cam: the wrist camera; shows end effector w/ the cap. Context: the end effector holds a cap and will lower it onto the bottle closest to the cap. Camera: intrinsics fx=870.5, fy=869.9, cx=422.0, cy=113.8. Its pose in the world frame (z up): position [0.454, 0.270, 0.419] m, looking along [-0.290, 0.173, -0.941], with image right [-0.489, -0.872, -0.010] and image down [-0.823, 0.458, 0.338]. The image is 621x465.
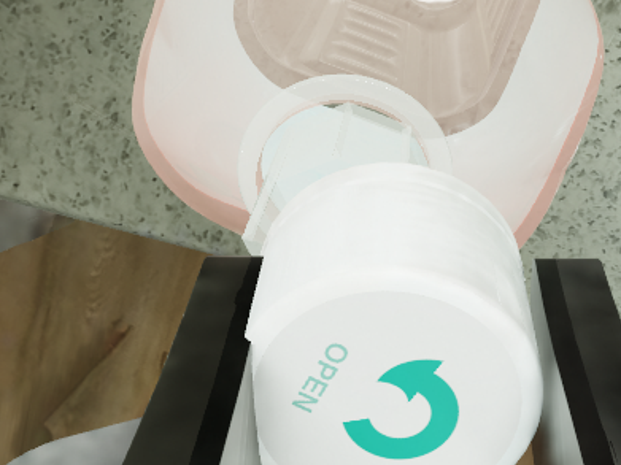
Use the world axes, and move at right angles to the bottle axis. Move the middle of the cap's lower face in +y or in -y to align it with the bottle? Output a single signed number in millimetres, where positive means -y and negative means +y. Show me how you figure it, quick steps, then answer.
Move right ≈ -6.9 mm, along [-0.62, -0.79, 0.00]
Move away from the camera ≈ 1.3 mm, along [-0.79, 0.62, 0.00]
y: -6.9 × -0.79 + 1.3 × 0.62 = 6.3 mm
Answer: -6.3

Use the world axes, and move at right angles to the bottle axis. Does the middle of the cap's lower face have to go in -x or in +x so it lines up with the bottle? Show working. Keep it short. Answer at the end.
Move right ≈ -6.9 mm, along [-0.62, -0.79, 0.00]
Move away from the camera ≈ 1.3 mm, along [-0.79, 0.62, 0.00]
x: -6.9 × -0.62 + 1.3 × -0.79 = 3.3 mm
Answer: +x

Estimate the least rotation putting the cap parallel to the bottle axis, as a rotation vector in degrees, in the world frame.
[-1, 1, 0]

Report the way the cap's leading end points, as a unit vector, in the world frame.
[0.02, 0.01, -1.00]

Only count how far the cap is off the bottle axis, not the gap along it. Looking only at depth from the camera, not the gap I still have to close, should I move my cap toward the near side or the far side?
Toward the far side.

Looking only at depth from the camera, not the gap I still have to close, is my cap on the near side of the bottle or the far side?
It's on the near side.
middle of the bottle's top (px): [340, 238]
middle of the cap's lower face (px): [390, 277]
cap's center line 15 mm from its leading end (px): [387, 354]
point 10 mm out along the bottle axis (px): [332, 278]
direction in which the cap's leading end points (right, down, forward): [-0.01, -0.35, 0.94]

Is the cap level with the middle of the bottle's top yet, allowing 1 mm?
no
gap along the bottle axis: 10.0 mm
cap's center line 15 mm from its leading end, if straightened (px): [384, 352]
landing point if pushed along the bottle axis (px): [394, 237]
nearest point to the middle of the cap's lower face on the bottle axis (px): [332, 278]
